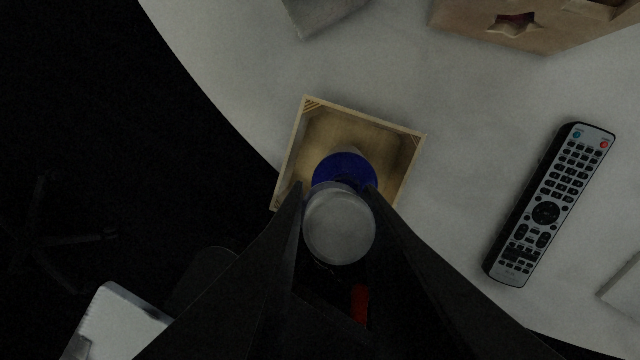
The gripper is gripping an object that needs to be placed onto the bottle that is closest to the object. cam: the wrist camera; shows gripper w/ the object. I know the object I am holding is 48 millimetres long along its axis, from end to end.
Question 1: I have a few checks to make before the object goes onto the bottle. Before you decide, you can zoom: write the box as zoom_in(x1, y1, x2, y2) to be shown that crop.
zoom_in(250, 110, 430, 290)
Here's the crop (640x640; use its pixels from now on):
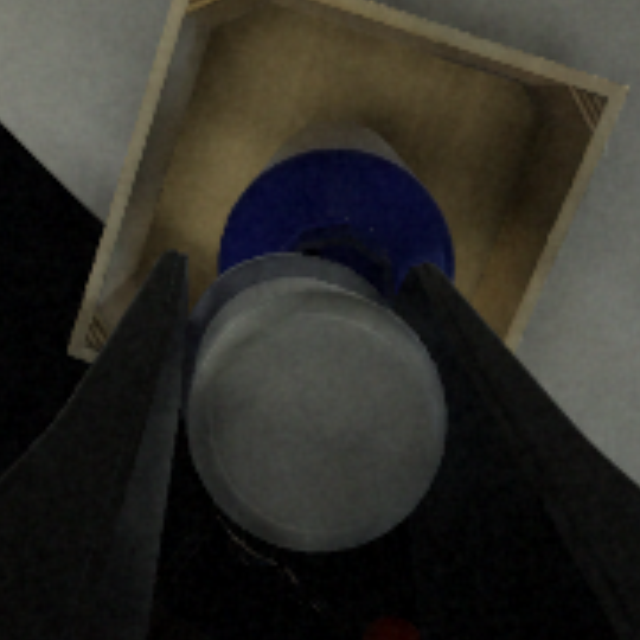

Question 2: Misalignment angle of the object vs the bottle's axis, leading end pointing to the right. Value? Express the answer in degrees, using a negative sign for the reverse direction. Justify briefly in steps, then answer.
Leading end at [283, 356]
30 mm back along its center line: [304, 390]
If it were straight, that would be at [267, 445]
The difference has a component of 36.6 px to the right
At about 9.45 px/mm, that's 36.6 / 9.45 = 3.9 mm
Its rear end leans asin(3.9 / 30) = 7° that way, so its leading end points to the left
Answer: -7

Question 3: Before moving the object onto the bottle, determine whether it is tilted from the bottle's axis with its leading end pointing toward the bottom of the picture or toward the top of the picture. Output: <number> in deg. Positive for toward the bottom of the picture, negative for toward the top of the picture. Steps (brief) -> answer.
Leading end at [283, 356]
30 mm back along its center line: [304, 390]
If it were straight, that would be at [267, 445]
The difference has a component of 53.2 px toward the top of the picture
At about 8.9 px/mm, that's 53.2 / 8.9 = 6.0 mm
Its rear end leans asin(6.0 / 30) = 12° that way, so its leading end points toward the bottom of the picture
Answer: +12

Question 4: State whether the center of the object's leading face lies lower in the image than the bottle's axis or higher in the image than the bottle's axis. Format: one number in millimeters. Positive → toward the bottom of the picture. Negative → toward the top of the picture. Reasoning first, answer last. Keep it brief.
Leading end at [283, 356], bottle at [334, 297]
Gap along the axis ≈ 37.6 mm
Pushed straight on, it lands at [295, 291]
Its miss has a component of 4.9 px toward the top of the picture
Scale that way ≈ 5.27 px/mm
Offset = 4.9 / 5.27 = 0.9 mm
Answer: -0.9

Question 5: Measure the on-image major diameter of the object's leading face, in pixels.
206 px

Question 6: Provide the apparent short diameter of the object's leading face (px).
201 px

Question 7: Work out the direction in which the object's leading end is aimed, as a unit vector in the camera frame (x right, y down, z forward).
[-0.03, 0.01, 1.00]

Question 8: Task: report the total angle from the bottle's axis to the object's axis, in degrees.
14 degrees
